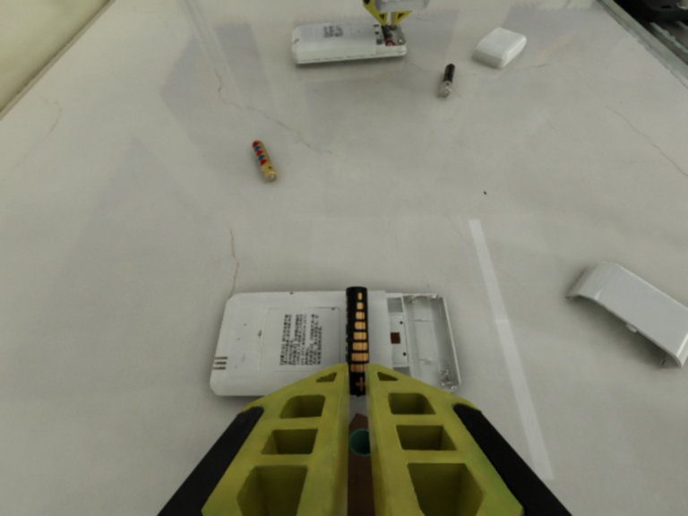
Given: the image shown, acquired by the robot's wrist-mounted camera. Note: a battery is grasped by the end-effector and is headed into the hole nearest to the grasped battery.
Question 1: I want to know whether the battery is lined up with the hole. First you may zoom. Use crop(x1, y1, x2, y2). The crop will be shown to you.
crop(270, 290, 490, 510)
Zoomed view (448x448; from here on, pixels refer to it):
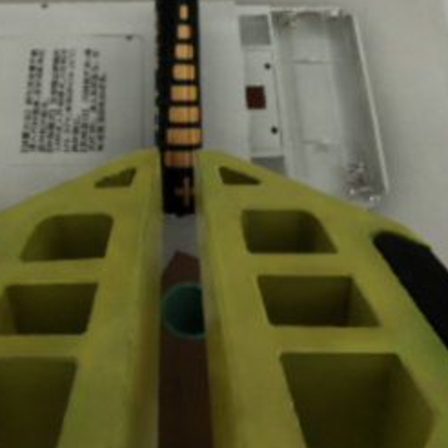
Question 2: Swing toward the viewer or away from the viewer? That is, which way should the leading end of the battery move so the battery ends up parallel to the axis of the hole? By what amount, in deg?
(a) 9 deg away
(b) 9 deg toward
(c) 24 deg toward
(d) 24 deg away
d
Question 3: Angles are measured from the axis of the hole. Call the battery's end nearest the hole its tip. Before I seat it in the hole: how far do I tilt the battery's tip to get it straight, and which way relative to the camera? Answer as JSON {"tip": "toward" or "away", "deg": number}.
{"tip": "away", "deg": 24}
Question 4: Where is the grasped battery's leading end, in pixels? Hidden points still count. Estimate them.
(179, 216)
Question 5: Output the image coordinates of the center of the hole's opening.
(191, 309)
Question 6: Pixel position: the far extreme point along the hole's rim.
(190, 286)
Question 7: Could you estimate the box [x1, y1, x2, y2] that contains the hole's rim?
[164, 286, 218, 334]
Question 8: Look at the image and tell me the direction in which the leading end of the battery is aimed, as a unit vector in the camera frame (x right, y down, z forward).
[-0.01, 0.95, -0.31]
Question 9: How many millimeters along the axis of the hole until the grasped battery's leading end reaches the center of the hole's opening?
20.6 mm
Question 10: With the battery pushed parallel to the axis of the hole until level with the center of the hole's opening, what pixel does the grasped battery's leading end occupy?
(180, 309)
